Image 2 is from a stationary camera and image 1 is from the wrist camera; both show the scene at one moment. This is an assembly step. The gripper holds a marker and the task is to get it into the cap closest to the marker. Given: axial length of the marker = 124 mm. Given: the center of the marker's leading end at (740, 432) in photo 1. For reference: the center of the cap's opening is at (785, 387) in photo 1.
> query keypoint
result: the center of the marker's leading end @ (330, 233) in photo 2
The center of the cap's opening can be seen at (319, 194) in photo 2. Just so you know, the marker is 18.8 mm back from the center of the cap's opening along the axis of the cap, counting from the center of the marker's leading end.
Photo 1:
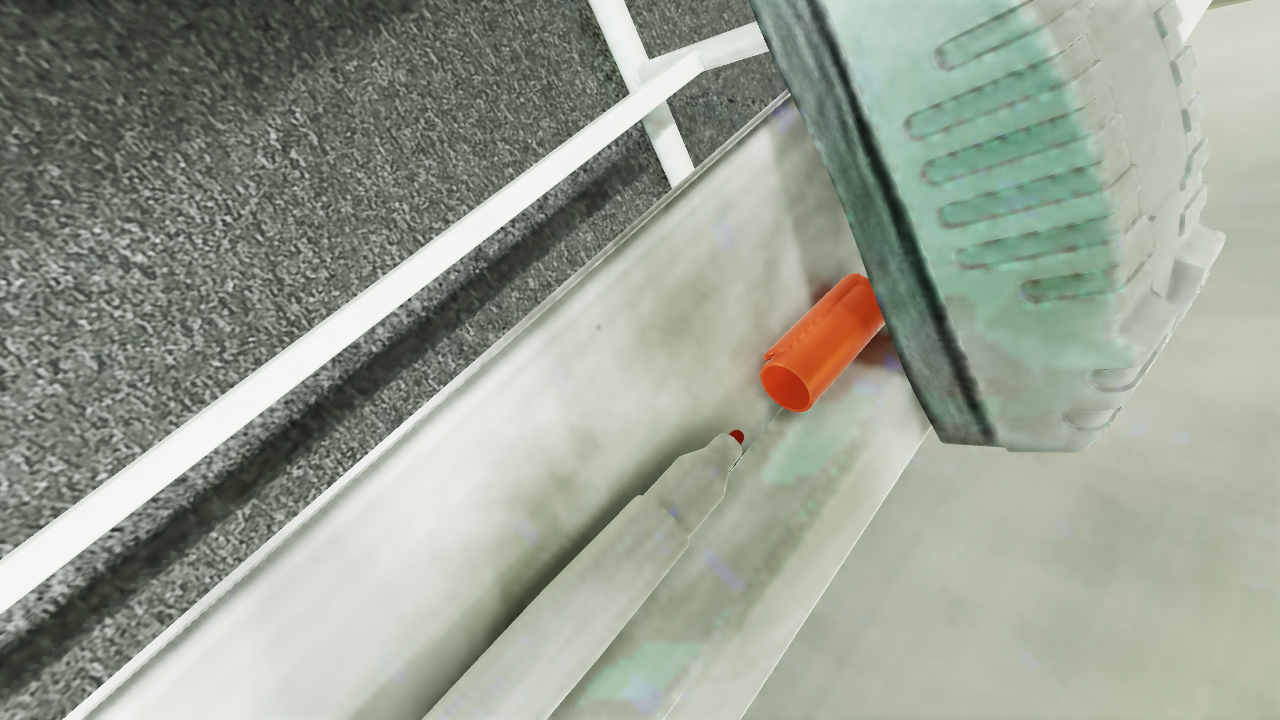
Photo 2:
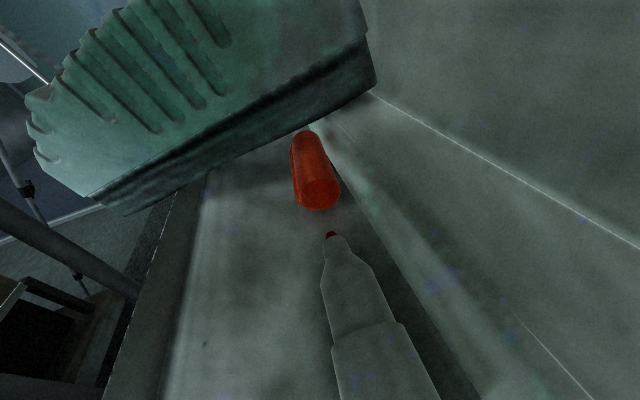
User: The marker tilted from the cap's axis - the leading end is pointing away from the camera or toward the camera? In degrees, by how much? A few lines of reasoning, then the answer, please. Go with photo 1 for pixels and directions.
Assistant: If it were straight, the marker would be seen about 59° from end-on
It's seen about 62° from end-on
Its back end leans 62 - 59 = 3° away from the camera, so its leading end points toward the camera
Answer: toward, 3°
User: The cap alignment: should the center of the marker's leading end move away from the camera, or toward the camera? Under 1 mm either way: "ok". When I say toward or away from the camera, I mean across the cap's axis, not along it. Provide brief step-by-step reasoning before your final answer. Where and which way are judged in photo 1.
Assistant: Photo 1: leading end at (740, 432), cap at (785, 387)
Photo 2: leading end at (330, 233), cap at (319, 194)
Let g be the gap along the axis, d the offset away from photo 1's camera, and s the offset to the right in photo 1
s ≈ -0.3 mm
In photo 1 it looks 15.4 mm out along the axis: 0.81 g + 0.59 d = 15.4
In photo 2 it looks 0.0 mm across the axis (right is positive): 0.7 d + 0.72 s = 0.0
Solving: g = 18.8 mm, d = 0.3 mm
Answer: ok
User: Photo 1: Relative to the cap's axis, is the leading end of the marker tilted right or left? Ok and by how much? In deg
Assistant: left, 2°
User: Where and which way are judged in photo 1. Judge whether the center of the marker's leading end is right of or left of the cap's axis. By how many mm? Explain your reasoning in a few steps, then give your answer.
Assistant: Leading end at (740, 432), cap at (785, 387)
Gap along the axis ≈ 18.8 mm
Pushed straight in, it lands at (784, 387)
Its miss has a component of 1.1 px left
Scale that way ≈ 3.95 px/mm
Offset = 1.1 / 3.95 = 0.3 mm
Answer: left, 0.3 mm
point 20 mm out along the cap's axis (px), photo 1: (739, 436)
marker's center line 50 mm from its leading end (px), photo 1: (600, 589)
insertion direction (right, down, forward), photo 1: [0.67, -0.57, 0.48]
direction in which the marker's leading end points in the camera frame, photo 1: [0.66, -0.61, 0.44]
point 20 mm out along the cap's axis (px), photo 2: (330, 235)
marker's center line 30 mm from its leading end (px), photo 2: (367, 339)
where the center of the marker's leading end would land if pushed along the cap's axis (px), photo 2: (320, 195)
